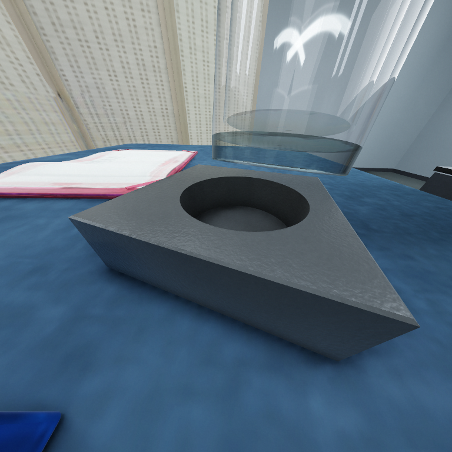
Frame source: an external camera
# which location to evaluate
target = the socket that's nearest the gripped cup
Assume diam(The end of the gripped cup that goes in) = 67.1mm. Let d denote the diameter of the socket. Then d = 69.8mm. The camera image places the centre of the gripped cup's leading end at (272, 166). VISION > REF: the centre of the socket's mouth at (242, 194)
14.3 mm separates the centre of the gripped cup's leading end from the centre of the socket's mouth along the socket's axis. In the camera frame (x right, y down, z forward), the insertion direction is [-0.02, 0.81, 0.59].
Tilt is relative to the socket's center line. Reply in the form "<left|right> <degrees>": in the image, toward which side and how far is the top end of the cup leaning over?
right 3
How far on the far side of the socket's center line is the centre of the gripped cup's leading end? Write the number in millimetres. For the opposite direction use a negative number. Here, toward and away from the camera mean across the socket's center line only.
8.6
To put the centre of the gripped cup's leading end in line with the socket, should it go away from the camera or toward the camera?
toward
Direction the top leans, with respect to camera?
Away from the camera.
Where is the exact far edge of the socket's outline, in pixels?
(248, 177)
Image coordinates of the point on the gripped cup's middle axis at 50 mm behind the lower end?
(306, 22)
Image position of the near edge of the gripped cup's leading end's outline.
(280, 169)
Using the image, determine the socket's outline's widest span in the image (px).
130 px
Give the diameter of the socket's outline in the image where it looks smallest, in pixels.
54 px
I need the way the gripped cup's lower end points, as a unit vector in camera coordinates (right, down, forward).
[-0.10, 0.88, 0.45]
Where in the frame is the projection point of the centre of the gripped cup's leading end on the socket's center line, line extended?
(245, 167)
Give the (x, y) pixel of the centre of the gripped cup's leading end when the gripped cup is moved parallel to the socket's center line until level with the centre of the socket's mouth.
(267, 191)
